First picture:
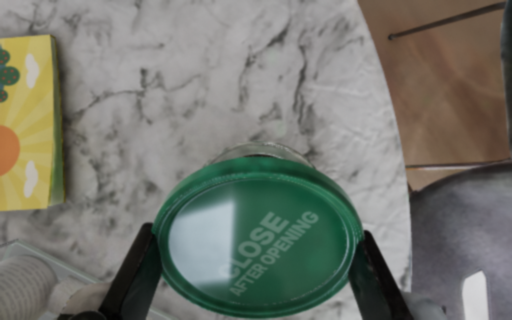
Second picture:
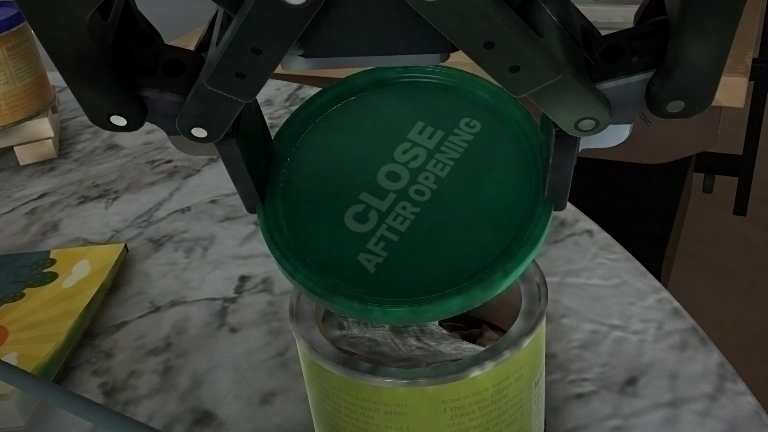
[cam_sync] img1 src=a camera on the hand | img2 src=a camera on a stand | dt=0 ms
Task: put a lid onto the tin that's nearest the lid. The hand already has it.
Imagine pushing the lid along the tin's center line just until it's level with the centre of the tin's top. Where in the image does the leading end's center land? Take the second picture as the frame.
(415, 296)

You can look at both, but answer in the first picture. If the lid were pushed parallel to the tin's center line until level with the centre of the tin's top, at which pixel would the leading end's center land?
(258, 220)

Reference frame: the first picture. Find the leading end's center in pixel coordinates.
(257, 245)

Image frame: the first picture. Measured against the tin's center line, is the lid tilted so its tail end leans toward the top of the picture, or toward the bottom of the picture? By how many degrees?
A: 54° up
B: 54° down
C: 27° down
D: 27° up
C

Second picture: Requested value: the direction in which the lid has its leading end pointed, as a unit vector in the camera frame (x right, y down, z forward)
[0.10, 0.52, 0.85]

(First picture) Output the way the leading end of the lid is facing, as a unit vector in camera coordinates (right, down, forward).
[0.00, -0.50, 0.87]

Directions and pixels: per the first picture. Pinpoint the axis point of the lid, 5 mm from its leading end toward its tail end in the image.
(257, 254)

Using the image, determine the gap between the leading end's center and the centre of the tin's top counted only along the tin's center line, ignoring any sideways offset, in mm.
40

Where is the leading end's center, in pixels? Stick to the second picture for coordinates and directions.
(404, 188)

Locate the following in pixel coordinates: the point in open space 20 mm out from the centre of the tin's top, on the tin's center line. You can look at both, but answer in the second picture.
(410, 238)

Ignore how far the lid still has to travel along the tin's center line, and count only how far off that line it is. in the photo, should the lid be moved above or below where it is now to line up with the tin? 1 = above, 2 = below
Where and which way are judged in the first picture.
1

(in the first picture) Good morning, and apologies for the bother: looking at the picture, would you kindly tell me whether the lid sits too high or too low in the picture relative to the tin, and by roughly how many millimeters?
Too low, by 4 mm

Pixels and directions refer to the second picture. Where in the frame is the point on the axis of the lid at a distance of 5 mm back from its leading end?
(403, 178)

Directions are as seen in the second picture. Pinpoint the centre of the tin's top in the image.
(416, 288)

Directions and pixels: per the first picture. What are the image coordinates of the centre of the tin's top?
(258, 213)

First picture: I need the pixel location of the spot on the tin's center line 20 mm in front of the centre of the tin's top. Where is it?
(257, 223)
